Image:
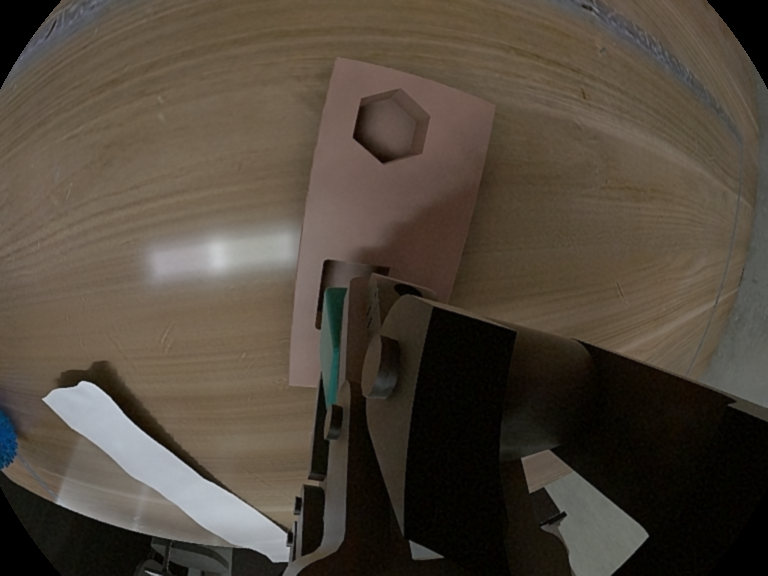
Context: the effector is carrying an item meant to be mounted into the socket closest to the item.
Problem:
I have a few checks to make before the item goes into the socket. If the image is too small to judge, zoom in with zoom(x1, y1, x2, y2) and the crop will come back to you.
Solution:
zoom(250, 220, 440, 410)
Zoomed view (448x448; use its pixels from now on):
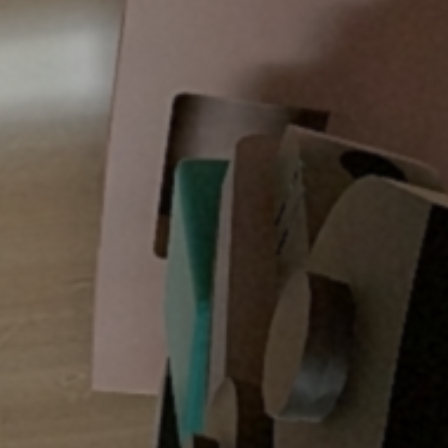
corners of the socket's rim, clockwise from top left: [174, 91], [358, 115], [322, 271], [152, 257]
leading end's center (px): [268, 239]
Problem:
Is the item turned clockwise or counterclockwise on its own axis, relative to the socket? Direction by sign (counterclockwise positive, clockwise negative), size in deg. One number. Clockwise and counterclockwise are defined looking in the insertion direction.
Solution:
+3
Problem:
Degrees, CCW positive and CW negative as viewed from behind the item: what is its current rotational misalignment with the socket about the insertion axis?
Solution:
3°
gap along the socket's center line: 16.1 mm
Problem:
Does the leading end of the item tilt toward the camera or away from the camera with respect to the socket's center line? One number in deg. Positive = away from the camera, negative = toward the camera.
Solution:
-12
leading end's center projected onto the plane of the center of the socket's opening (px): [253, 189]
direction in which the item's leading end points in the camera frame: [-0.24, -0.55, 0.80]
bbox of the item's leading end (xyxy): [161, 152, 386, 309]
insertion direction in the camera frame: [-0.21, -0.38, 0.90]
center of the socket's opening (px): [252, 188]
